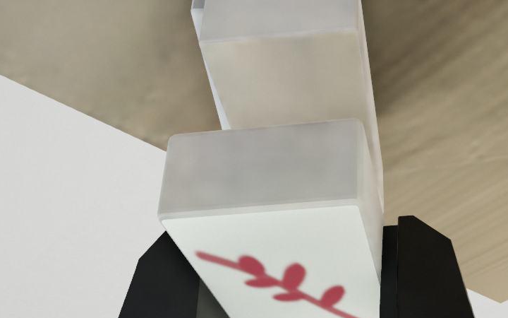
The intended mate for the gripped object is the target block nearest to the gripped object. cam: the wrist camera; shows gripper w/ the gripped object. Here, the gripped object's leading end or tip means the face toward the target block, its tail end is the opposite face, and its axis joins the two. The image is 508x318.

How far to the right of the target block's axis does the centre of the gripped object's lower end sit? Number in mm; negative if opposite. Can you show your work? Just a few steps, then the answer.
Leading end at (303, 224), target block at (303, 141)
Gap along the axis ≈ 26.1 mm
Pushed straight on, it lands at (307, 115)
Its miss has a component of 3.0 px right
Scale that way ≈ 4.85 px/mm
Offset = 3.0 / 4.85 = 0.6 mm
=> 0.6
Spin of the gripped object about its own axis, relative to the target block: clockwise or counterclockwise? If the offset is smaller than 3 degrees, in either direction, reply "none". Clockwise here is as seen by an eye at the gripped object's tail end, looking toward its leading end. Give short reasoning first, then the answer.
Across its leading end, its midline runs from (224, 230) to (385, 218)
Matched to the target block, that would run from (223, 228) to (385, 220)
So it's rolled about 2° counterclockwise
=> none
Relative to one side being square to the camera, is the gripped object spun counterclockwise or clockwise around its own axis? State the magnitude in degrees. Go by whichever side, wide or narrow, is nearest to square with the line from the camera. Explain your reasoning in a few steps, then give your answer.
Across its leading end, its midline runs from (224, 230) to (385, 218)
Square to the camera, that would run from (220, 221) to (385, 227)
So it's rolled about 13° counterclockwise
=> Counterclockwise, 13 degrees
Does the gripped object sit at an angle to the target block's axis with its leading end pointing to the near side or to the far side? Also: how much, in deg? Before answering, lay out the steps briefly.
If it were straight, the gripped object would be seen about 57° from end-on
It's seen about 60° from end-on
Its tail end leans 60 - 57 = 3° to the far side, so its leading end points to the near side
=> Near side, 3 degrees
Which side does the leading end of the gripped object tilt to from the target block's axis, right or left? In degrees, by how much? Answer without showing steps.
0 degrees
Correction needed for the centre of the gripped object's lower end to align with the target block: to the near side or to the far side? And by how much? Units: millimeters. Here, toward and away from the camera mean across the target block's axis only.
Far side, 8.3 mm
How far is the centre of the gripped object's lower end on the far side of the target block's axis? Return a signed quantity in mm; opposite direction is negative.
-8.3
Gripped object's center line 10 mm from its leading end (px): (301, 273)
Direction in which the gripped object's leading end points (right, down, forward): [0.00, -0.87, 0.50]
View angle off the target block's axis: 51 degrees
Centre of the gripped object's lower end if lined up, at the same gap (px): (299, 247)
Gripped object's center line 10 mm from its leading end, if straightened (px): (301, 272)
